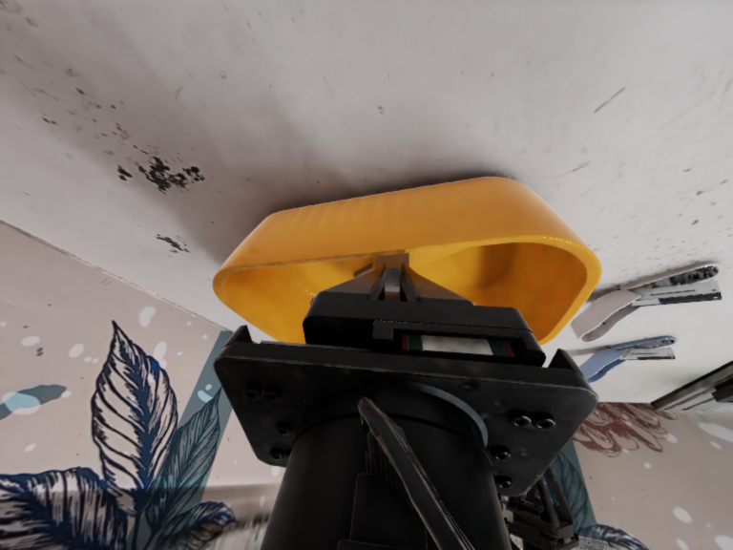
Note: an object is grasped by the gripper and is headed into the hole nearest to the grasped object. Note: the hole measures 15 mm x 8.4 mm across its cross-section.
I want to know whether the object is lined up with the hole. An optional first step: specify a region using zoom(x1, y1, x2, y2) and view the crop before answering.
zoom(350, 240, 450, 340)
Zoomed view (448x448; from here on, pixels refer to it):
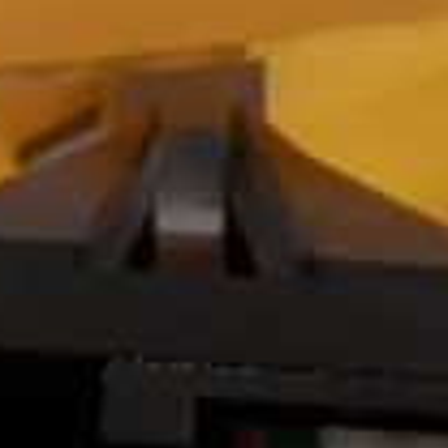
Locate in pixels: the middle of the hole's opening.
(176, 269)
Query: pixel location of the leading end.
(190, 216)
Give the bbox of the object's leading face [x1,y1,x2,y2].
[148, 198, 231, 234]
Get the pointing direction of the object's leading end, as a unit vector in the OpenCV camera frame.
[0.05, 0.58, 0.82]
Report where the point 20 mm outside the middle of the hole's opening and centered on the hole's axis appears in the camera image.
(176, 207)
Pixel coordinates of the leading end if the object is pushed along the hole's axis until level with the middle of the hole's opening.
(189, 284)
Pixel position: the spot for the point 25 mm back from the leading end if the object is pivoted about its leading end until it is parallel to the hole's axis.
(192, 120)
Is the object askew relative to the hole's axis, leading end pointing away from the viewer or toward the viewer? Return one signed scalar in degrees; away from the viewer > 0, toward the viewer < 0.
0
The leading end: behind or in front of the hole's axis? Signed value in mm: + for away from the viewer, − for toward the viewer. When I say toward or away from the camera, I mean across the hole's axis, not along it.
-2.9
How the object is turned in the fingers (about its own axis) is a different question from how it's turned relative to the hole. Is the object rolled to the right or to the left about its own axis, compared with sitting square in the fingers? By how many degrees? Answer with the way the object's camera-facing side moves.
Right, 1°
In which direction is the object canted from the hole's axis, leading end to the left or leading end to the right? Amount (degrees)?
Left, 1°
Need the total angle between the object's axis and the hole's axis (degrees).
1°
